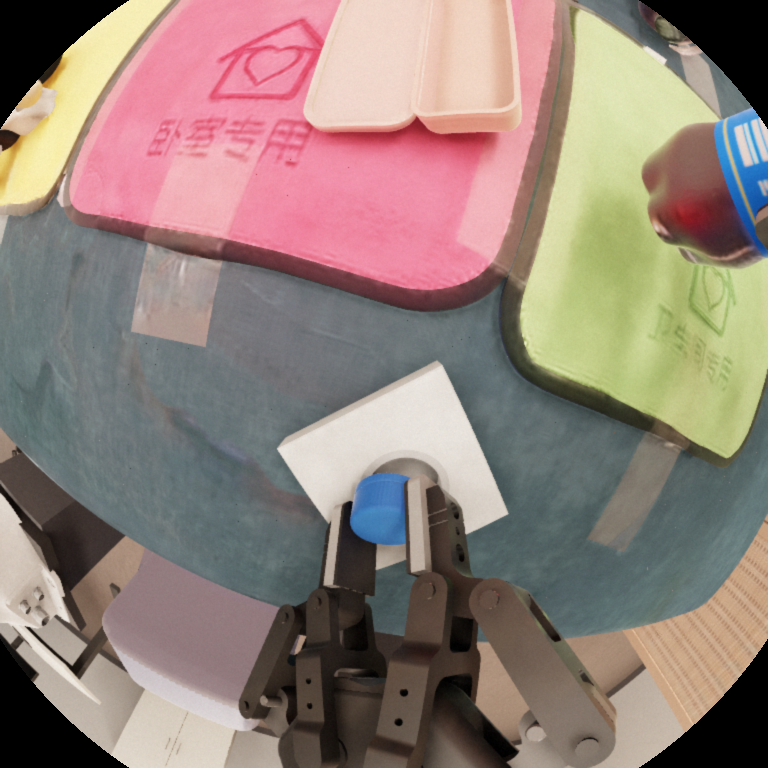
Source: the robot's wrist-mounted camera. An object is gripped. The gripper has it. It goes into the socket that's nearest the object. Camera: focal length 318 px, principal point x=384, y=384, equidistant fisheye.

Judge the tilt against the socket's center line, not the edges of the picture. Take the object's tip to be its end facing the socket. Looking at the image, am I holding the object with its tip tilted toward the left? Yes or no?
No
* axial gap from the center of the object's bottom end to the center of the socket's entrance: 7.4 mm
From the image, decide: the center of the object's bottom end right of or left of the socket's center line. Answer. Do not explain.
left
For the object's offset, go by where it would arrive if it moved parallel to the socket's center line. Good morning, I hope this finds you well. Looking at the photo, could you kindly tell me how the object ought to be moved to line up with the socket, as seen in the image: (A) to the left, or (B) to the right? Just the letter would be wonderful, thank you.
B
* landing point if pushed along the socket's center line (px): x=390, y=486
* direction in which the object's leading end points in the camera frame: [0.11, -0.54, 0.83]
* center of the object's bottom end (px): x=391, y=495
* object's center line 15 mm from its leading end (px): x=387, y=525
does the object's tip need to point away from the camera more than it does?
yes
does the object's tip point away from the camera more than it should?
no
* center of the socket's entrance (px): x=404, y=490
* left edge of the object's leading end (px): x=355, y=493
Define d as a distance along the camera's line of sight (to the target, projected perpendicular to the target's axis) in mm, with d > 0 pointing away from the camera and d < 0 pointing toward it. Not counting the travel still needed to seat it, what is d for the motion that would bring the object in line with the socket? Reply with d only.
2.8
